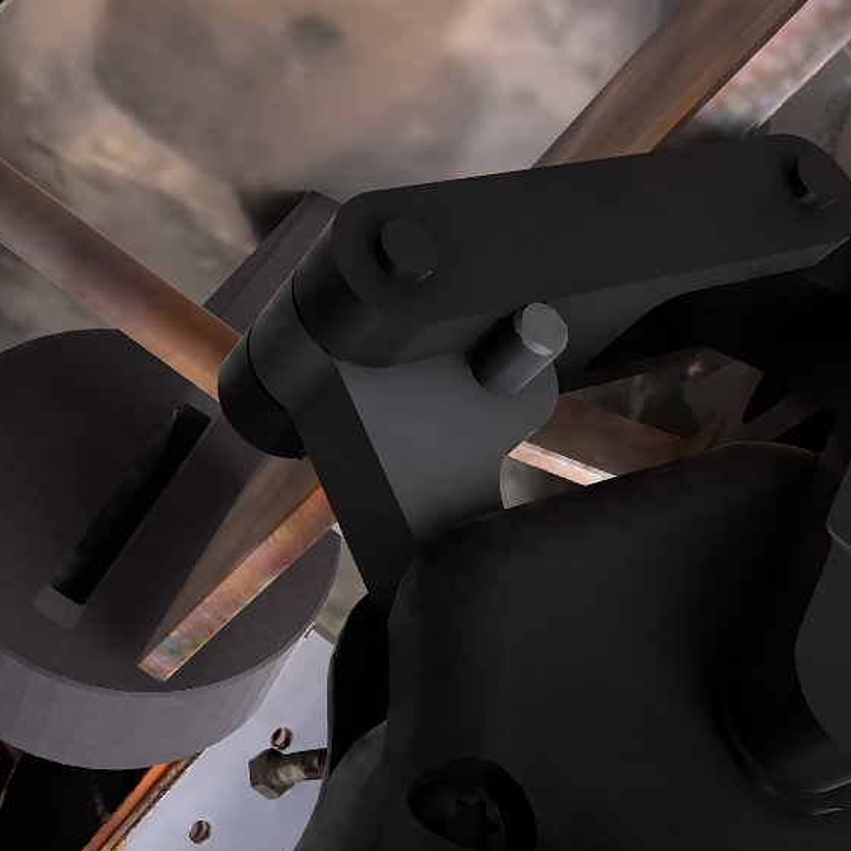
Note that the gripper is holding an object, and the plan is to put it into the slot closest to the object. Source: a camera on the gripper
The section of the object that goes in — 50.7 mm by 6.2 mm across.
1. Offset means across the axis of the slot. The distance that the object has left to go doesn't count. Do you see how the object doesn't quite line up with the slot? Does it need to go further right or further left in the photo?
It needs to go further left.

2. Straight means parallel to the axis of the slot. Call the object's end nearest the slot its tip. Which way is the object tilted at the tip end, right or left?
Left

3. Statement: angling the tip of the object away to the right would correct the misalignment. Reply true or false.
true

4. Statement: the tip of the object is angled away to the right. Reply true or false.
false

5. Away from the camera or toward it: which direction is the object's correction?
Away from the camera.
